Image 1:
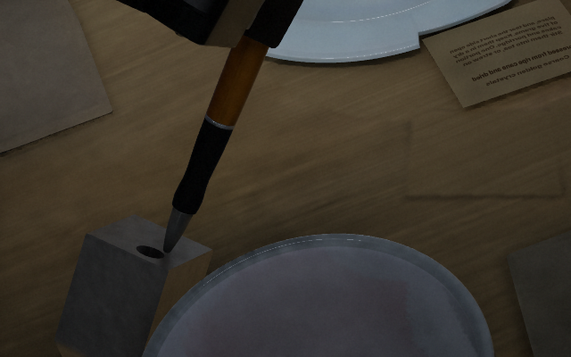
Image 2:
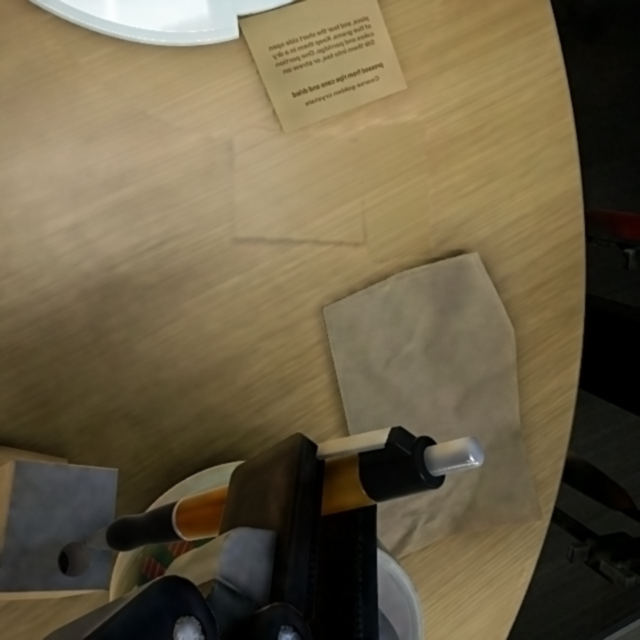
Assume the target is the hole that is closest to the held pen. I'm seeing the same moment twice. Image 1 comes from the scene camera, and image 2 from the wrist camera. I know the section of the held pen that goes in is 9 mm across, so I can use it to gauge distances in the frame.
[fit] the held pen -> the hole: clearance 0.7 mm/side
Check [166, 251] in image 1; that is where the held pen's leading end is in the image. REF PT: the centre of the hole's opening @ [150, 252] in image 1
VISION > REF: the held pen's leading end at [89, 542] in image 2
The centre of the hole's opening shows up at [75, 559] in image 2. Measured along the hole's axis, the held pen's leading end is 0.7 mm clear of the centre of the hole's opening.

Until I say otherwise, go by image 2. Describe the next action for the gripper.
Swing the held pen's tail end 5 degrees toward the camera, pivoting on its leading end. Shift the held pen 3.8 mm down in the image and 4.9 mm toward the camera. Then guide it straight in.
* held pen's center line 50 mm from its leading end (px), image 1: [217, 127]
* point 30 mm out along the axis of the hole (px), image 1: [174, 174]
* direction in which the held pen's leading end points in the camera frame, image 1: [-0.37, 0.87, 0.31]
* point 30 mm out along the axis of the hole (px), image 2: [119, 547]
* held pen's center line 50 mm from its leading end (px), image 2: [184, 519]
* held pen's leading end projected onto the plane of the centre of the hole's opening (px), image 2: [88, 542]
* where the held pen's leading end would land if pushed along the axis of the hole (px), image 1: [165, 253]
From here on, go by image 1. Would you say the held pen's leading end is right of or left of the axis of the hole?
right
